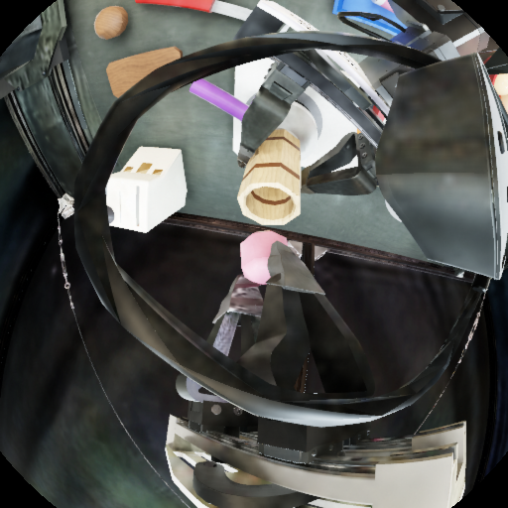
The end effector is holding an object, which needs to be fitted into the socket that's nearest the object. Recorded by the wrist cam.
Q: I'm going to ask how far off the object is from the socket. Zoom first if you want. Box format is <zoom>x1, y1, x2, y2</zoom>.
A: <zoom>180, 140, 340, 300</zoom>
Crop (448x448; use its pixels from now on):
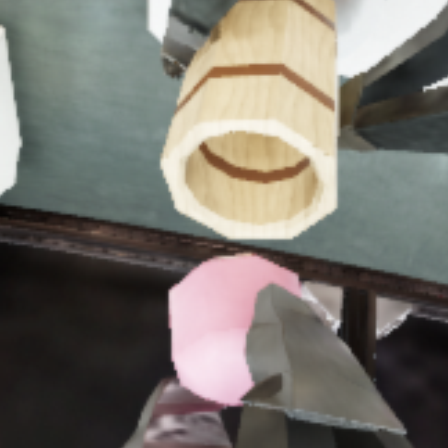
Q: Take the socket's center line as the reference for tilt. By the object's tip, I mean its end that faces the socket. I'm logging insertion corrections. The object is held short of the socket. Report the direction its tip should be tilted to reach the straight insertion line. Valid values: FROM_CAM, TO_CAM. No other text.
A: TO_CAM
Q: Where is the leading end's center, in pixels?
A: [233, 281]
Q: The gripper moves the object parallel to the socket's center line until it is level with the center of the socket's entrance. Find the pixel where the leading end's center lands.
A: [248, 184]
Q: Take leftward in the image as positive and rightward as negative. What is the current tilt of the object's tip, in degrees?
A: 13°
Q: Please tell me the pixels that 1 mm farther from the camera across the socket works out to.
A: 2.8
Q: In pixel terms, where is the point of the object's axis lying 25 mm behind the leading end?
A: [245, 383]
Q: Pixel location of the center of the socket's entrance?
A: [250, 185]
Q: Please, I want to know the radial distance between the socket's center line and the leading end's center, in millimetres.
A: 0.5 mm
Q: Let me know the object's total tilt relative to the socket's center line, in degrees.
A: 13 degrees
